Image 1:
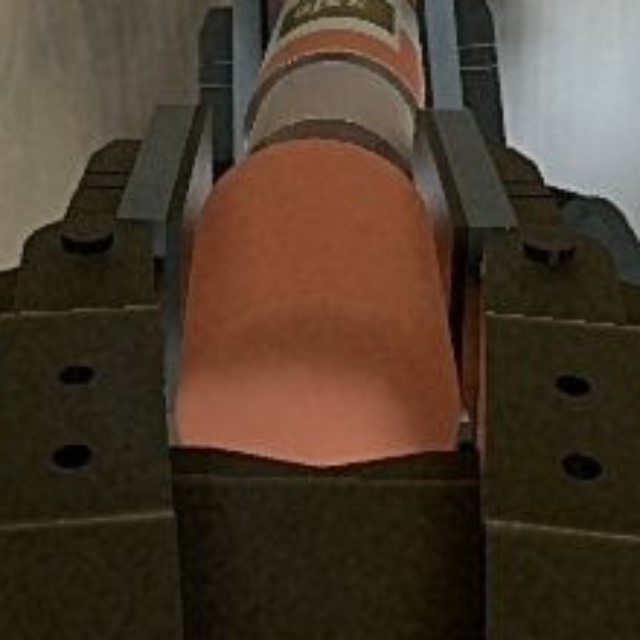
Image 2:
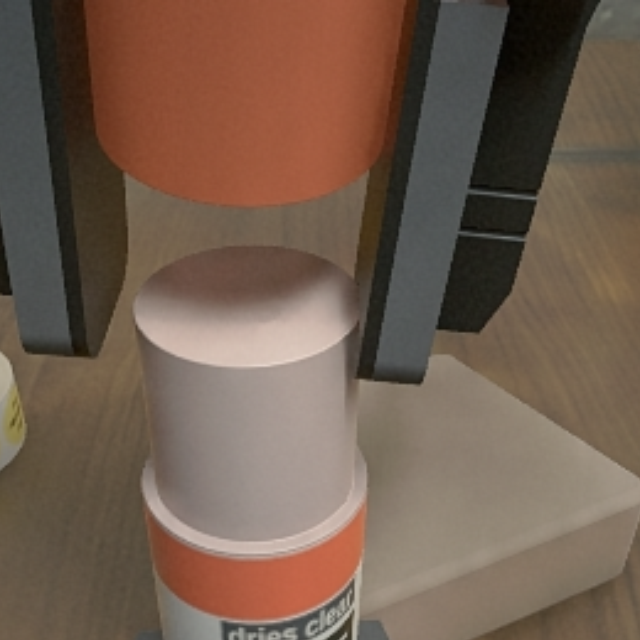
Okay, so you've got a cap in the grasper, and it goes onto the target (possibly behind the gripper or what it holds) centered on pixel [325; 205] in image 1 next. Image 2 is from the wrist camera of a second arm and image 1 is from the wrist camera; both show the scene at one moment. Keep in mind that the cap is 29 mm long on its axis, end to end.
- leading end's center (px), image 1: (313, 242)
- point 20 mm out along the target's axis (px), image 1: (315, 279)
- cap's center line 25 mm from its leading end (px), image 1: (317, 394)
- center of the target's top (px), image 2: (248, 299)
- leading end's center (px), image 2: (241, 123)
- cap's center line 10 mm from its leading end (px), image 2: (244, 16)
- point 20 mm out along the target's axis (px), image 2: (241, 106)
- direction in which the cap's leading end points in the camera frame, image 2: [-0.05, 0.65, 0.75]
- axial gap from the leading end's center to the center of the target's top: 17.2 mm
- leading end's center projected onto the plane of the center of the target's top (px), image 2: (247, 283)
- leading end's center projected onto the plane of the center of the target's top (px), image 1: (322, 182)

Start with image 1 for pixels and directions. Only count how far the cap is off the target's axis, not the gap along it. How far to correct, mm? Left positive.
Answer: -0.7 mm

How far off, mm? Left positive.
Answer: 0.7 mm

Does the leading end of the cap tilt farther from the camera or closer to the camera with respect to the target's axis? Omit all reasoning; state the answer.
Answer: closer

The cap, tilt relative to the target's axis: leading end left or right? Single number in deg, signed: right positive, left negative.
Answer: -5

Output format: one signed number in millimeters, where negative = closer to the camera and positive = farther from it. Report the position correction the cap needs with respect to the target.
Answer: 3.0

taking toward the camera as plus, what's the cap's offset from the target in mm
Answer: +3.0 mm
